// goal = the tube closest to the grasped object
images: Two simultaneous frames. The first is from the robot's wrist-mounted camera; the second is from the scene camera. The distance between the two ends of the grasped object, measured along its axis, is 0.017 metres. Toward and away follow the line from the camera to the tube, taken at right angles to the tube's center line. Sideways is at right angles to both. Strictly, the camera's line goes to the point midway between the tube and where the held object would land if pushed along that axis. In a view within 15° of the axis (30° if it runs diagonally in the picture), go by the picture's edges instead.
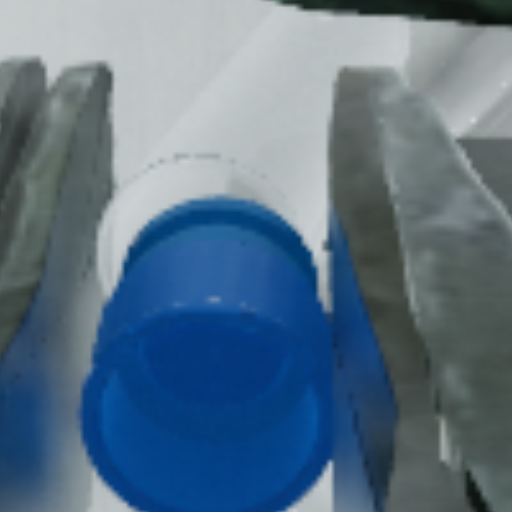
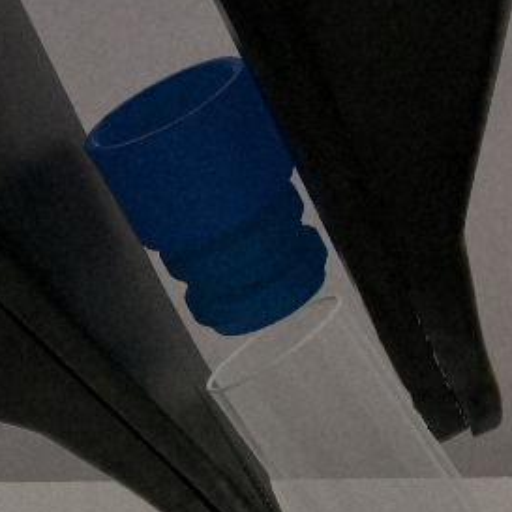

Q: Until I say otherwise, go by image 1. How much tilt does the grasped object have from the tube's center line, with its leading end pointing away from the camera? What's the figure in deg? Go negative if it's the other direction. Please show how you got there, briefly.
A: Leading end at [220, 275]
10 mm back along its center line: [213, 359]
If it were straight, that would be at [189, 328]
The difference has a component of 15.8 px away from the camera
At about 18.14 px/mm, that's 15.8 / 18.14 = 0.9 mm
Its tail end leans asin(0.9 / 10) = 5° that way, so its leading end points toward the camera
Answer: -5

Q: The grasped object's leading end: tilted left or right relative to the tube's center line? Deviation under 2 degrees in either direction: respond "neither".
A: Left

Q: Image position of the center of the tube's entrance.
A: [200, 258]

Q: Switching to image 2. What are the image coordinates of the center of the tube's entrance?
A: [272, 341]

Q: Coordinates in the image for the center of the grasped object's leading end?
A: [269, 300]

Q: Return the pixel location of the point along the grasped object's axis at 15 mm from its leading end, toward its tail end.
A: [174, 124]

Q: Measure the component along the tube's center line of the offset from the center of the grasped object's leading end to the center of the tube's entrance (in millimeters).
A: 2.8 mm

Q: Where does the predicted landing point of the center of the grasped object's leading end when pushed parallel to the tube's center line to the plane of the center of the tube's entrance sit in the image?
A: [290, 330]

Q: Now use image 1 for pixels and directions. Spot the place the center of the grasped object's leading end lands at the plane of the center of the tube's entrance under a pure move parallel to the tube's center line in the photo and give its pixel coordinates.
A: [228, 262]

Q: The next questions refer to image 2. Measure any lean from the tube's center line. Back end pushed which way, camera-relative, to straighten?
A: Away from the camera.

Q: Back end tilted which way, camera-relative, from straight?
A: Toward the camera.
